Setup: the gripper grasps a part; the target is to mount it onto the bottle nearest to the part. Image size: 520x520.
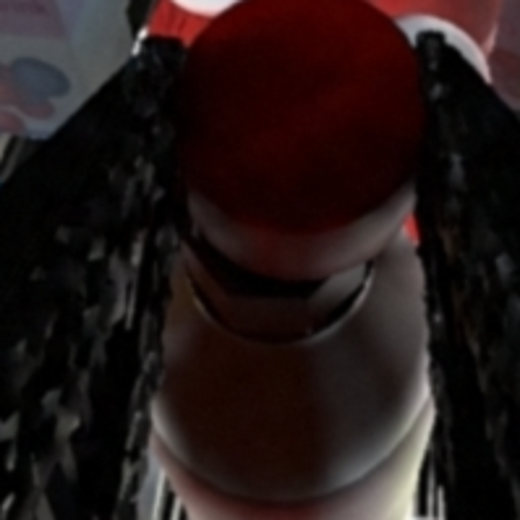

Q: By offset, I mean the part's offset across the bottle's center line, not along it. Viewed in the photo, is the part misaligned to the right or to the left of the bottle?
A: Right
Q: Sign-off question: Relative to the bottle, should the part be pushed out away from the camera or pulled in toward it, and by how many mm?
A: In toward the camera, 3 mm
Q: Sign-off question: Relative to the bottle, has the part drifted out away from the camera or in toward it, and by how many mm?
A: Out away from the camera, 3 mm
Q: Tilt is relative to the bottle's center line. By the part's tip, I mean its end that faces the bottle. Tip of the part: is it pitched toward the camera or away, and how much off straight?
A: Away, 10°
